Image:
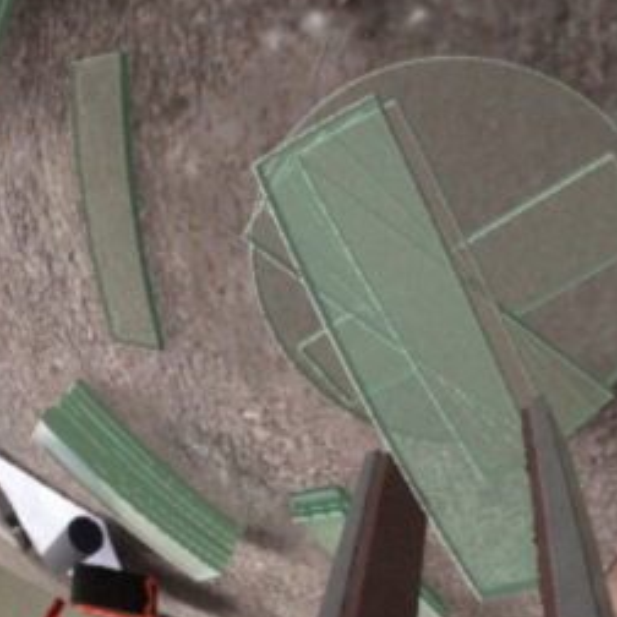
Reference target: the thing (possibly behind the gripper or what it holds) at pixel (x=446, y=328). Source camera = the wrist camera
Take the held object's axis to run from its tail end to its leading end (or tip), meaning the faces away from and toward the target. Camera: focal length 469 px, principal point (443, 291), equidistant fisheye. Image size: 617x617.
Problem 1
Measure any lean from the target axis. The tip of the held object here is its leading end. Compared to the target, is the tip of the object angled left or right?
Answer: Right.
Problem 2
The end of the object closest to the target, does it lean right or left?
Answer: It leans right.
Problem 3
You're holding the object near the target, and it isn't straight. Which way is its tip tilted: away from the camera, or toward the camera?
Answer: away
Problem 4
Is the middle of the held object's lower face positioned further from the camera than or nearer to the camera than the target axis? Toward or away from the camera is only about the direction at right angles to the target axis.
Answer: nearer
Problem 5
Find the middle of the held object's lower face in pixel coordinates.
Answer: (438, 393)
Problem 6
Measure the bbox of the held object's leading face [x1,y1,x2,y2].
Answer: [261, 97, 586, 590]
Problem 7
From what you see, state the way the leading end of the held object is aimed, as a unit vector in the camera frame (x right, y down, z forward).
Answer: [0.15, -0.22, 0.96]
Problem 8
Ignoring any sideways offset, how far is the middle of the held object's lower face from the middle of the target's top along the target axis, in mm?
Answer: 32.2 mm
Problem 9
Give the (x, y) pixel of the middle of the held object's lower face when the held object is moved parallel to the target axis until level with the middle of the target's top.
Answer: (447, 320)
